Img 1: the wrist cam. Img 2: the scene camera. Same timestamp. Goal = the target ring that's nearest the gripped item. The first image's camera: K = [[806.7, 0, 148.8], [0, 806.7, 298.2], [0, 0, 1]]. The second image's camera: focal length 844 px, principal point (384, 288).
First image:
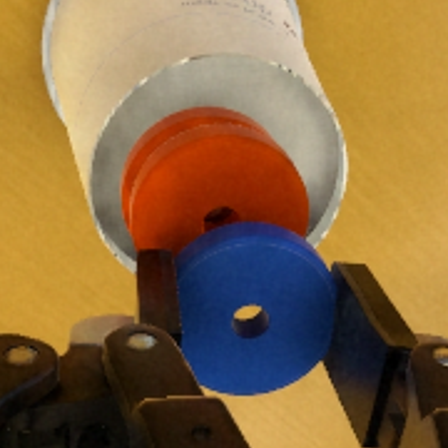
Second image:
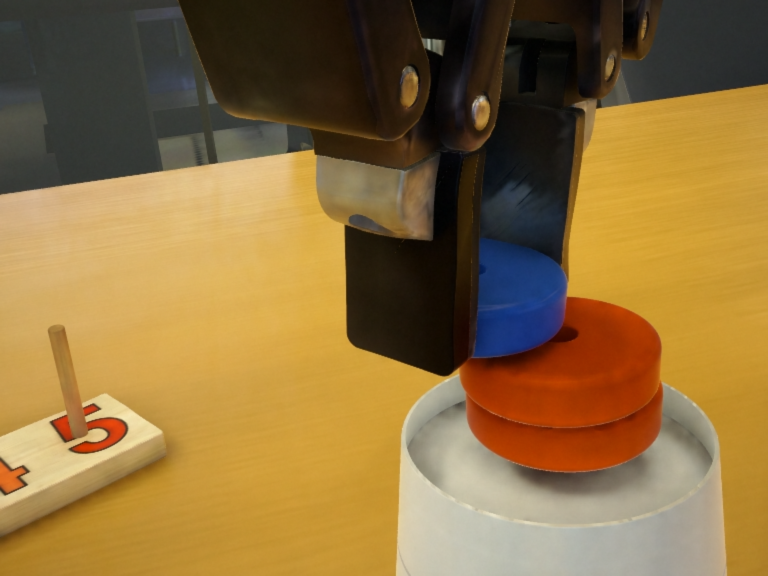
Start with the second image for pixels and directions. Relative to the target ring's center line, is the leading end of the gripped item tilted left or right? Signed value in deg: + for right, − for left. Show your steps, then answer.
Leading end at (463, 315)
10 mm back along its center line: (466, 266)
If it were straight, that would be at (461, 267)
The difference has a component of 4.6 px right
At about 5.38 px/mm, that's 4.6 / 5.38 = 0.9 mm
Its tail end leans asin(0.9 / 10) = 5° that way, so its leading end points left
=> -5
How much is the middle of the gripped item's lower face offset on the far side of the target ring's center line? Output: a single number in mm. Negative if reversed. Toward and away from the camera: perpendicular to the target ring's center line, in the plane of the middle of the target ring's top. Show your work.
The second image: leading end at (463, 315), target ring at (557, 332)
The first image: leading end at (244, 300), target ring at (221, 224)
Let g be the gap along the axis, d the offset away from the second image's camera, and s the offset to the right in the second image
s ≈ -17.4 mm
In the second image it looks 3.0 mm out along the axis: 0.9 g + 0.44 d + 0.03 s = 3.0
In the first image it looks -0.5 mm across the axis (right is positive): -1.0 d - 0.06 s = -0.5
Solving: g = 3.2 mm, d = 1.5 mm
=> 1.5
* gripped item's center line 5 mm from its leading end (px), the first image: (247, 311)
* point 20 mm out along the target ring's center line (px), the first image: (237, 272)
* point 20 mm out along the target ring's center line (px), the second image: (557, 231)
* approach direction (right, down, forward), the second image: [0.08, 0.92, 0.39]
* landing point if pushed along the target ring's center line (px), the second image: (464, 330)
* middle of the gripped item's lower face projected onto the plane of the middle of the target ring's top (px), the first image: (241, 293)
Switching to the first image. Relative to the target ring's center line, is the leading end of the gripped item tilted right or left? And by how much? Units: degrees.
right, 1 deg
